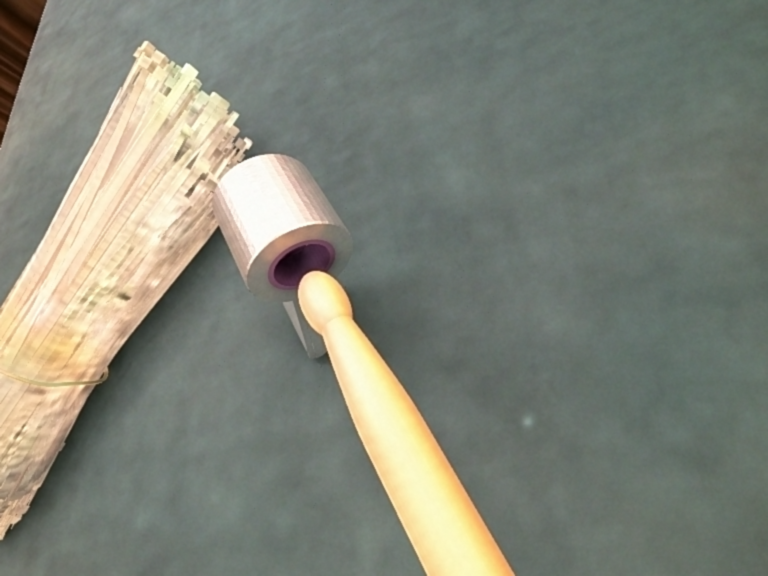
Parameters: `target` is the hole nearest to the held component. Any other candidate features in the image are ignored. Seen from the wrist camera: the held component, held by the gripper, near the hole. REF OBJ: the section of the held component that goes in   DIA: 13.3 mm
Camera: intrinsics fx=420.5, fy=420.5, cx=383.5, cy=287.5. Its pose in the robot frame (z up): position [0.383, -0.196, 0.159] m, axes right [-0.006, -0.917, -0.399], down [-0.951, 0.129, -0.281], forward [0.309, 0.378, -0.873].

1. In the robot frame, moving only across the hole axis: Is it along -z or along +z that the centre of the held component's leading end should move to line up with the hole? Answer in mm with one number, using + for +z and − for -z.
0.4
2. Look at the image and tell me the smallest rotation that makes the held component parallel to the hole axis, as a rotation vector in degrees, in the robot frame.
[1, -2, 0]
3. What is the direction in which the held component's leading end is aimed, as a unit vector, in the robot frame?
[0.85, 0.53, -0.04]
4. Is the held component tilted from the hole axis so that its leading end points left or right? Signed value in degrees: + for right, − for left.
1
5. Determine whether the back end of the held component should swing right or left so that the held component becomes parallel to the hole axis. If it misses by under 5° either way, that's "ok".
ok
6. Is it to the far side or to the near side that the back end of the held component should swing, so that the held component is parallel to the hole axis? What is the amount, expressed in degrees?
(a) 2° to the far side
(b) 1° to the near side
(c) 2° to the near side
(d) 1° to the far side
a
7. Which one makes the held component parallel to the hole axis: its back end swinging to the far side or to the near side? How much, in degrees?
2° to the far side
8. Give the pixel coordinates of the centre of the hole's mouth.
[302, 265]
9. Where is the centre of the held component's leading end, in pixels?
[309, 275]
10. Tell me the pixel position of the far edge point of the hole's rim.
[310, 280]
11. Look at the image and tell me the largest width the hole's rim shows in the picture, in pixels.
61
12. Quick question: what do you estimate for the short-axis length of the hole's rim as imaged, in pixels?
35
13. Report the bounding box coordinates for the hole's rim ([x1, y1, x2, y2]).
[273, 243, 330, 286]
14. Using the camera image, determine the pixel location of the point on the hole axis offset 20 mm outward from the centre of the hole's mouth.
[330, 316]
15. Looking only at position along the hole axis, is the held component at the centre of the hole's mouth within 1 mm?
No
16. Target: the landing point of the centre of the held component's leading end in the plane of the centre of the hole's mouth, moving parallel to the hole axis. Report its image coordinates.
[304, 265]
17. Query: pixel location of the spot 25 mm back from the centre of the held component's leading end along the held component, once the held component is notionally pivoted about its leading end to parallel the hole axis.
[347, 342]
